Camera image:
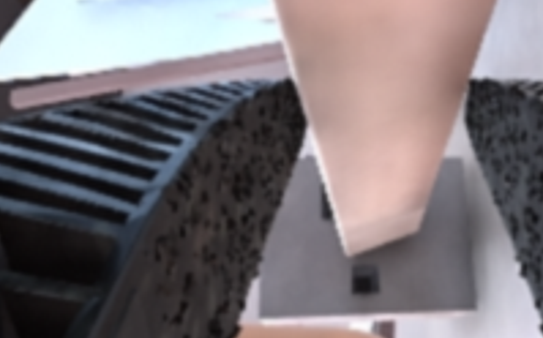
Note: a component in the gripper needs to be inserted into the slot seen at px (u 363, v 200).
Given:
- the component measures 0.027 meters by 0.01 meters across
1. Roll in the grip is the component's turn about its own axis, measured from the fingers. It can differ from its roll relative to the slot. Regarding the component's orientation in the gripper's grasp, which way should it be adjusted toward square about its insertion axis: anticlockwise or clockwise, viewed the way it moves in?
Clockwise
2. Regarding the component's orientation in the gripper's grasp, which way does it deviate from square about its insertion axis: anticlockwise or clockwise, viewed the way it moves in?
Anticlockwise
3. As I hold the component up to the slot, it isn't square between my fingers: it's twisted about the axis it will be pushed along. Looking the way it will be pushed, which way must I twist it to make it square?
Clockwise
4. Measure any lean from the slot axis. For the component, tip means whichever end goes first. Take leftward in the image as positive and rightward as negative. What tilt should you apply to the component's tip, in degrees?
6°
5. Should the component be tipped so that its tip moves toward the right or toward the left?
Its tip should move toward the left.
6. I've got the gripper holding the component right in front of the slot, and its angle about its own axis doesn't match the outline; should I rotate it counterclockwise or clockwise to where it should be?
Rotate it 18° clockwise.
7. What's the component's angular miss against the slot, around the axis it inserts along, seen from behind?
18 degrees counterclockwise
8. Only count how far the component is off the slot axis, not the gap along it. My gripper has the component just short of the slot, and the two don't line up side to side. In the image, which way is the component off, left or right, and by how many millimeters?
Right, 5 mm
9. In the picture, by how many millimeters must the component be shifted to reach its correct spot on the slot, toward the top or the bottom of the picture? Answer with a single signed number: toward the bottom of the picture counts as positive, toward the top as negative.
-11 mm
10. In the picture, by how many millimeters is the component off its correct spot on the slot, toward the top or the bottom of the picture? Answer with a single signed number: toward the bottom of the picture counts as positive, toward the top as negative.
+11 mm
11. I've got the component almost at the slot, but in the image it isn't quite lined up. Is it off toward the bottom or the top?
bottom
